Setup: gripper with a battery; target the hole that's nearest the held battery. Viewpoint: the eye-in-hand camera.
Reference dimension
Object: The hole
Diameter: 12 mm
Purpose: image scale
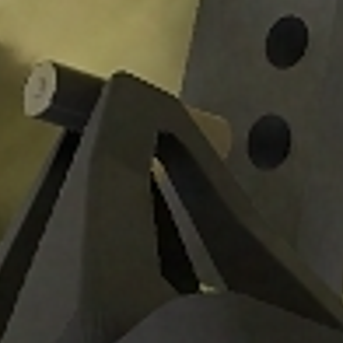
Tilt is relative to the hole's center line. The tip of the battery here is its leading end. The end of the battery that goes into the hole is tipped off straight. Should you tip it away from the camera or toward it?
away

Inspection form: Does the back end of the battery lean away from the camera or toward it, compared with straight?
The back end leans 2° away from the camera.

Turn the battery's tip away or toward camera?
away

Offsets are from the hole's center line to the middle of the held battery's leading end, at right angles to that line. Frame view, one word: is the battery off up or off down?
down
